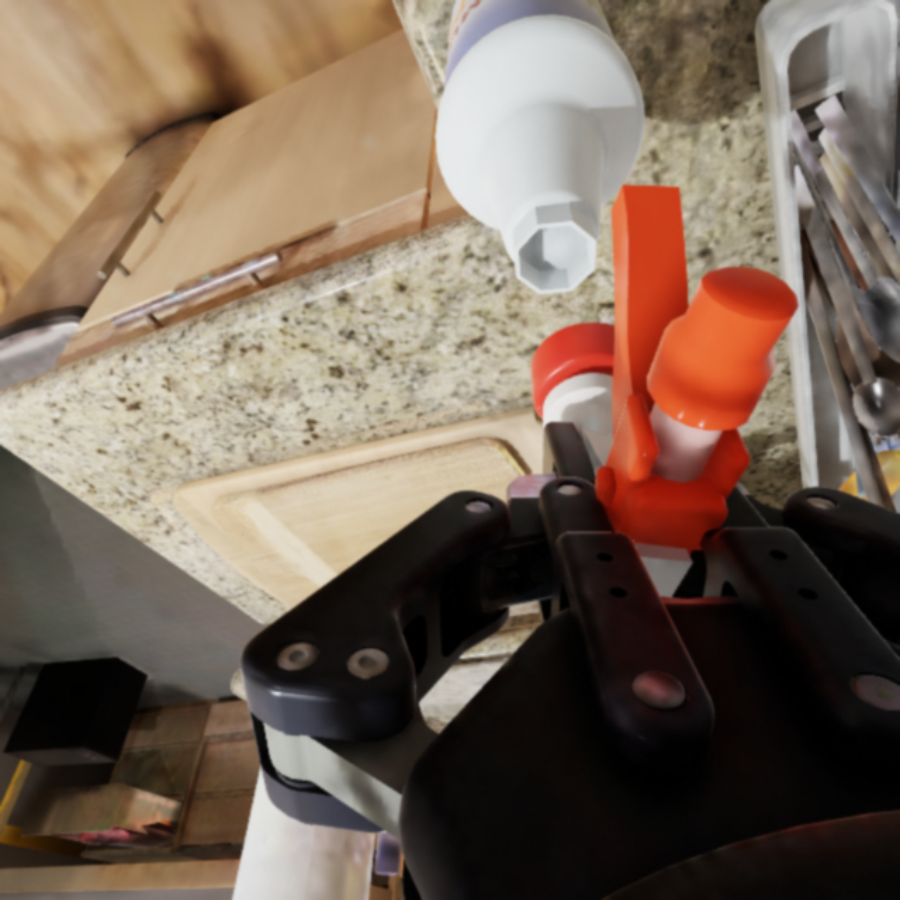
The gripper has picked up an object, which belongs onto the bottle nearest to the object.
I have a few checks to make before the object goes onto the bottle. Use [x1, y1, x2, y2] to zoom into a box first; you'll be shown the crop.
[360, 140, 810, 590]
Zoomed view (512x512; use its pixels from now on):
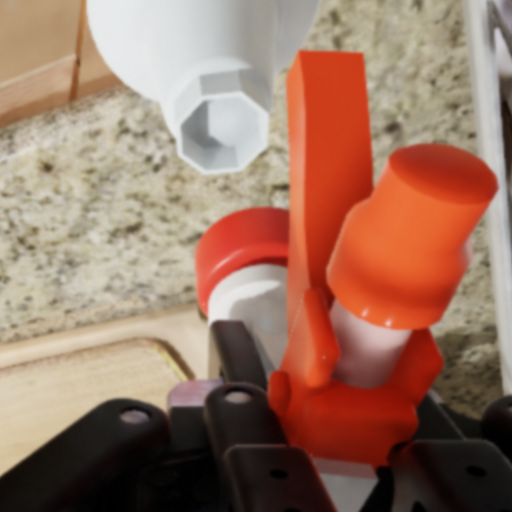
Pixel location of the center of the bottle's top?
(222, 135)
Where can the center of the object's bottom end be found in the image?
(255, 256)
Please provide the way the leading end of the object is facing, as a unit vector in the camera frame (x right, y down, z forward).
[0.03, -0.75, 0.66]
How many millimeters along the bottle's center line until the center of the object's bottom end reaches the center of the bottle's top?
33.1 mm
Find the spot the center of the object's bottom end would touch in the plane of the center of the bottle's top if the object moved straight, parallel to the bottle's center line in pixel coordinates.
(243, 181)
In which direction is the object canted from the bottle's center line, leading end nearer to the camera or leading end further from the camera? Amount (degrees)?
Further, 1 degree
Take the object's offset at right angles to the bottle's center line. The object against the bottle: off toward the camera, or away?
away
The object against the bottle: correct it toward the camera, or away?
toward the camera
